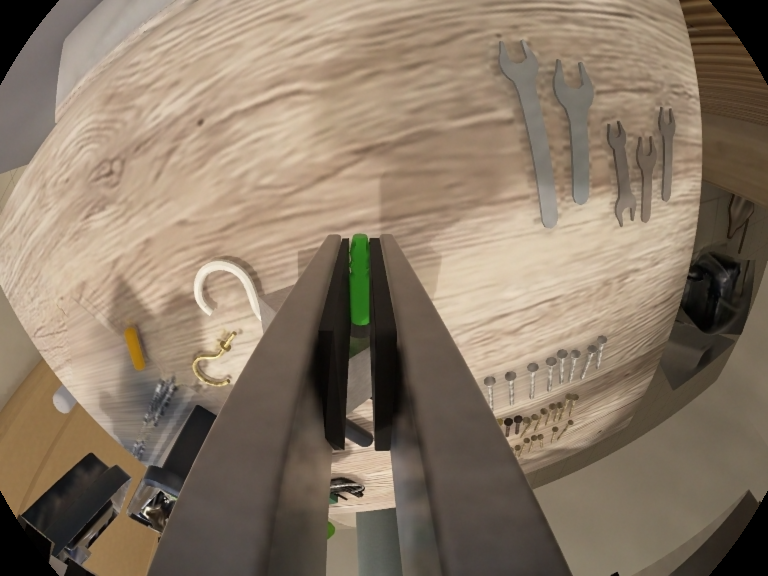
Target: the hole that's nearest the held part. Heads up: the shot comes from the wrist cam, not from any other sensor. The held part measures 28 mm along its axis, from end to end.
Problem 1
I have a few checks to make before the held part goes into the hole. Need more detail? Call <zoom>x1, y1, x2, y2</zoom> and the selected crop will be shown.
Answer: <zoom>290, 230, 430, 370</zoom>
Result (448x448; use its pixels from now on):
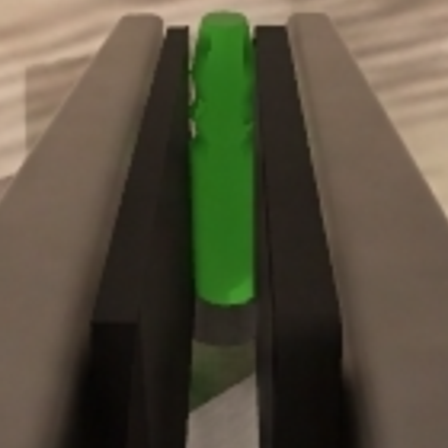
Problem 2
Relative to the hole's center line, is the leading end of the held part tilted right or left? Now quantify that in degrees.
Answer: Right, 4°
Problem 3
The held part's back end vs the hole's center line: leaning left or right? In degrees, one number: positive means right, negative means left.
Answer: -4
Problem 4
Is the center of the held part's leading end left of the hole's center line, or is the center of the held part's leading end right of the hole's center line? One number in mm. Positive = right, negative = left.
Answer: 0.4
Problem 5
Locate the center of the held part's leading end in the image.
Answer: [227, 285]
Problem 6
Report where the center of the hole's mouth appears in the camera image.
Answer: [221, 319]
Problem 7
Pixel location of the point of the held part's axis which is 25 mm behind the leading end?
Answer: [224, 51]
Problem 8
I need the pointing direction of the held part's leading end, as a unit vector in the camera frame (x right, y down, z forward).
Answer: [-0.03, 0.87, 0.50]
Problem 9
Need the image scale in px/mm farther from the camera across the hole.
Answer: 5.9
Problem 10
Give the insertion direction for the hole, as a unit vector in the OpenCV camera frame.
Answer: [-0.10, 0.87, 0.48]
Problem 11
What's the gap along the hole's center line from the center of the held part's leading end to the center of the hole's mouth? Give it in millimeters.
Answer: 4.2 mm
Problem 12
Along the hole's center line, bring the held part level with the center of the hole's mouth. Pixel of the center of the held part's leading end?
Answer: [225, 318]
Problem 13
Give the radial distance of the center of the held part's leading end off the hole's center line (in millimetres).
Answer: 0.4 mm
